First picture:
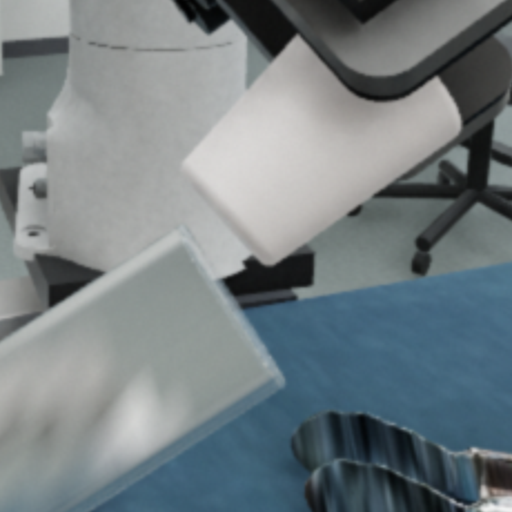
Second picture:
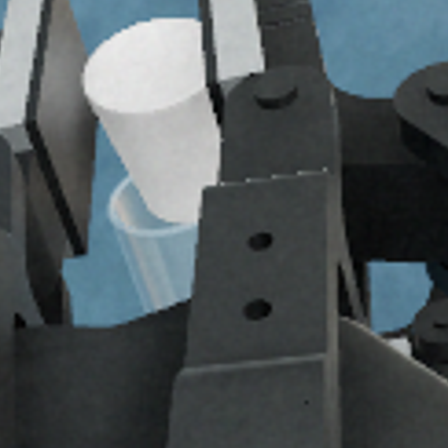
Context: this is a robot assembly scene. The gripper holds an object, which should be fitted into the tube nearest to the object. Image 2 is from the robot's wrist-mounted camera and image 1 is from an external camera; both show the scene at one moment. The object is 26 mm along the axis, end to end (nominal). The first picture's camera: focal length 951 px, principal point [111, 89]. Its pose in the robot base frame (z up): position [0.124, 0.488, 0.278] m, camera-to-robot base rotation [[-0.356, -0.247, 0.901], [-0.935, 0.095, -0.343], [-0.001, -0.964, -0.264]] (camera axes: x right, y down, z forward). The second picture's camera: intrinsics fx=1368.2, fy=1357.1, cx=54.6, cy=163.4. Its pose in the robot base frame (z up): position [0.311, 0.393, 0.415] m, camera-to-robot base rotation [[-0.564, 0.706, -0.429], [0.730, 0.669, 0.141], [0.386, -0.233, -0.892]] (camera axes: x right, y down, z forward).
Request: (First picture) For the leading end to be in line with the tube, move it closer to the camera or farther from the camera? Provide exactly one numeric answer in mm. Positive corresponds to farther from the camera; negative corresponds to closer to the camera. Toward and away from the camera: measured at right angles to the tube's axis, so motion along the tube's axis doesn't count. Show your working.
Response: The first picture: leading end at [222, 217], tube at [234, 301]
The second picture: leading end at [194, 190], tube at [169, 191]
Let g be the gap along the axis, d the offset away from the first picture's camera, and s the offset downward in the first picture
s ≈ -8.5 mm
In the first picture it looks 4.0 mm out along the axis: 1.0 g + 0.02 d = 4.0
In the second picture it looks 3.6 mm across the axis (right is positive): -0.99 d - 0.11 s = 3.6
Solving: g = 4.1 mm, d = -2.7 mm
=> +2.7
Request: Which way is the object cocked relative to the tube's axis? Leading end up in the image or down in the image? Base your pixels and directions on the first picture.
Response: down
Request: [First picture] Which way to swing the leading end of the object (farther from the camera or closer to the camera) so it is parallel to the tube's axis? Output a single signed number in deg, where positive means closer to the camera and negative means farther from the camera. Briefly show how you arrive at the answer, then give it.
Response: If it were straight, the object would be seen about 91° from end-on
It's seen about 92° from end-on
Its rear end leans 92 - 91 = 1° farther from the camera, so its leading end points closer to the camera
=> -1
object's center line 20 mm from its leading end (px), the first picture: [353, 100]
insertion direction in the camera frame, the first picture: [-0.84, 0.54, 0.01]
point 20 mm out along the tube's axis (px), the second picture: [135, 88]
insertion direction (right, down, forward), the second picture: [0.31, 0.80, 0.51]
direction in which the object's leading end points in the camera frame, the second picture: [0.29, 0.71, 0.64]
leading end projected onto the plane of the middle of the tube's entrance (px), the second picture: [201, 211]
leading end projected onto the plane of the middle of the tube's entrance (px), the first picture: [192, 237]
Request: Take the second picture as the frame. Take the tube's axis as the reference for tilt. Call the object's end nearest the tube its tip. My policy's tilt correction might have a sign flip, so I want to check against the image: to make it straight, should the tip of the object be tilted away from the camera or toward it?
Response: The tip should be tilted toward the camera.
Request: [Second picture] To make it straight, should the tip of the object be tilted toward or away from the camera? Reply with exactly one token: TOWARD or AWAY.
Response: TOWARD
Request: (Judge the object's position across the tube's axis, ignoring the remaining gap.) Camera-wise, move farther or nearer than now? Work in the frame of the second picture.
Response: Farther
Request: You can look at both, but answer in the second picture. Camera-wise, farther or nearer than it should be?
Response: Nearer
